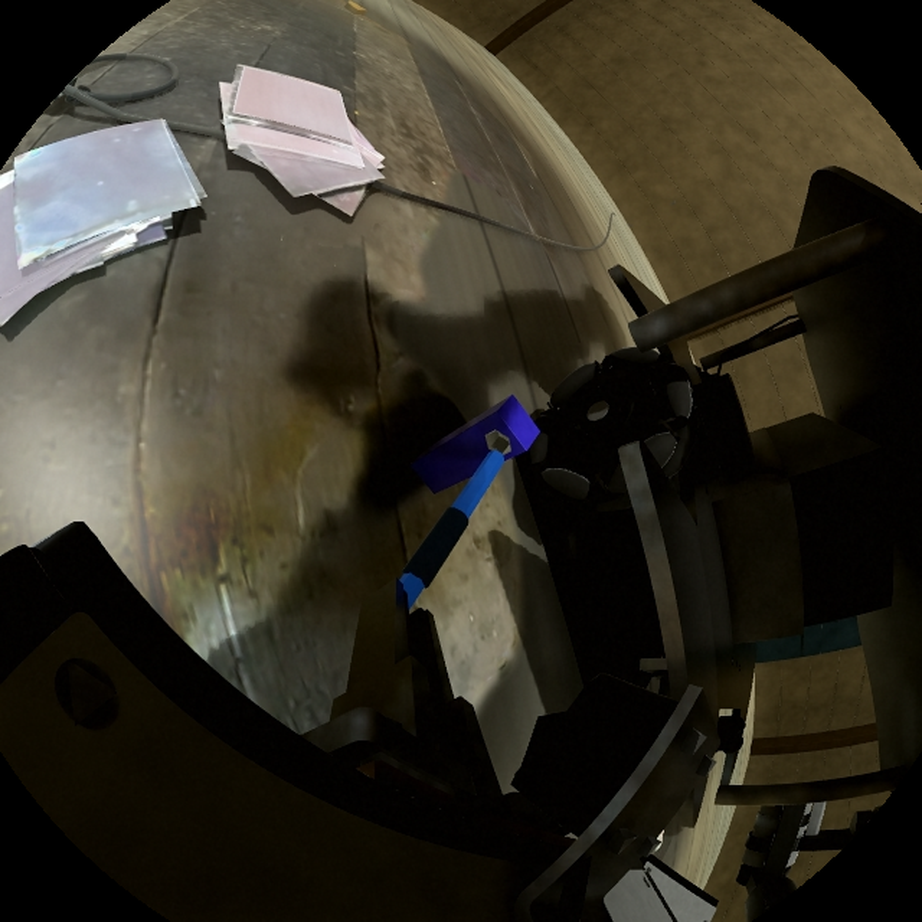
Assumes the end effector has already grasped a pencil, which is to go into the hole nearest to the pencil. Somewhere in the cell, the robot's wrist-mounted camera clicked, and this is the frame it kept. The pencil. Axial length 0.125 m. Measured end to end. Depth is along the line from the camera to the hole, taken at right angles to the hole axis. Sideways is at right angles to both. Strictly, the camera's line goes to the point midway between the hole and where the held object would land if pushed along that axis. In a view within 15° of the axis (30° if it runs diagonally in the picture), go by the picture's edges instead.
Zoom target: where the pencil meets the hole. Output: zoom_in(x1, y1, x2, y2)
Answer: zoom_in(420, 370, 570, 520)
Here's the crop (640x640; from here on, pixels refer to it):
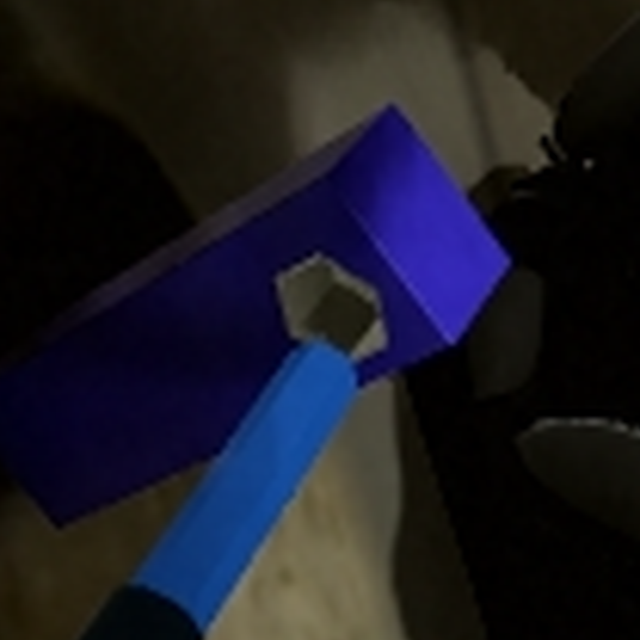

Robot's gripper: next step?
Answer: Swing the pencil's back end 3.6° to the left, pivoting on its leading end. Shift the pencil 3.8 mm to the left and 3.2 mm toward the viewer. Then push it straight in.

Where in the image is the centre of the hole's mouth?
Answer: [332, 312]

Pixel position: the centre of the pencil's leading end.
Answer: [324, 371]

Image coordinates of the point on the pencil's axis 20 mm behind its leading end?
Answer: [255, 475]

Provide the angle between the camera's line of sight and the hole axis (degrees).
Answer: 41.8

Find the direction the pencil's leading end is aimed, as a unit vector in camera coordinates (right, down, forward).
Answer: [0.45, -0.59, 0.67]

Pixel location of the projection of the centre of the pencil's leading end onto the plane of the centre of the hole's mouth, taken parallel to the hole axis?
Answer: [343, 346]

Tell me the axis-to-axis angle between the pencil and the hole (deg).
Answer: 3.6
